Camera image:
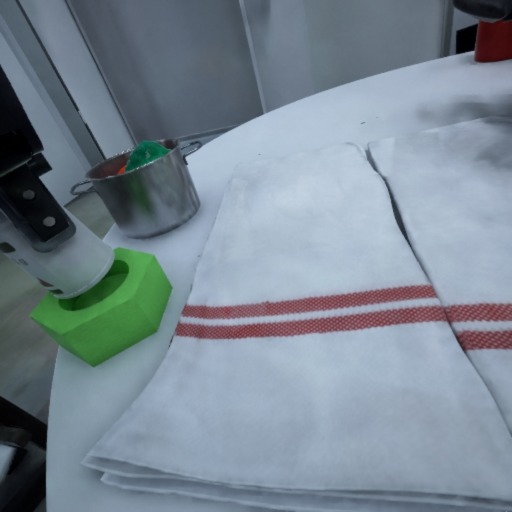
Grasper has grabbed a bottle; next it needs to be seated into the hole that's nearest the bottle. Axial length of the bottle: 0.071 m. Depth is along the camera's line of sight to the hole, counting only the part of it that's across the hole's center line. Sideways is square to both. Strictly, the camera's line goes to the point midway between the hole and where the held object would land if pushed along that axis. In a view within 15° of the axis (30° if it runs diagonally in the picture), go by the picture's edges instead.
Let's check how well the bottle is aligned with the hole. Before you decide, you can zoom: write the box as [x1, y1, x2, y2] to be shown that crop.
[20, 210, 150, 340]
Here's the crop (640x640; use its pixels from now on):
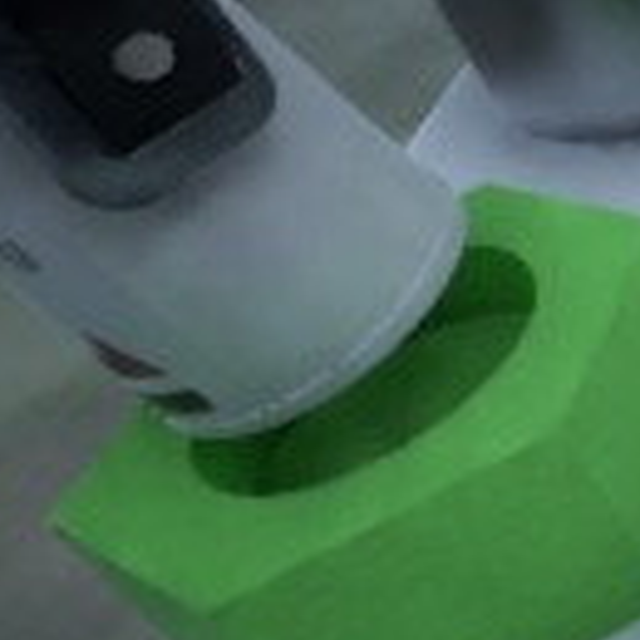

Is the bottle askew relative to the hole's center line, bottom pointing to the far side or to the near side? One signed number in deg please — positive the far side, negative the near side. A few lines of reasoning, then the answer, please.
Bottom at (316, 300)
20 mm back along its center line: (203, 195)
If it were straight, that would be at (223, 179)
The difference has a component of 2.5 px to the near side
At about 2.9 px/mm, that's 2.5 / 2.9 = 0.9 mm
Its upper end leans asin(0.9 / 20) = 3° that way, so its bottom points to the far side
=> 3

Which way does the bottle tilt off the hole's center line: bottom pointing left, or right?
right

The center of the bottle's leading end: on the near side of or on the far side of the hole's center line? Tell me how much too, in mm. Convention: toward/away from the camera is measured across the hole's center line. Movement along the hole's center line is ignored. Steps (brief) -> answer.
Bottom at (316, 300), hole at (367, 359)
Gap along the axis ≈ 6.5 mm
Pushed straight in, it lands at (344, 336)
Its miss has a component of 31.4 px to the far side
Scale that way ≈ 3.46 px/mm
Offset = 31.4 / 3.46 = 9.1 mm
=> far side, 9.1 mm
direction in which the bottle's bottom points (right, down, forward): [0.31, 0.68, 0.67]
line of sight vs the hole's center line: 63°
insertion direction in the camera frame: [0.24, 0.78, 0.58]
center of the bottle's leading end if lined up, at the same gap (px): (338, 322)
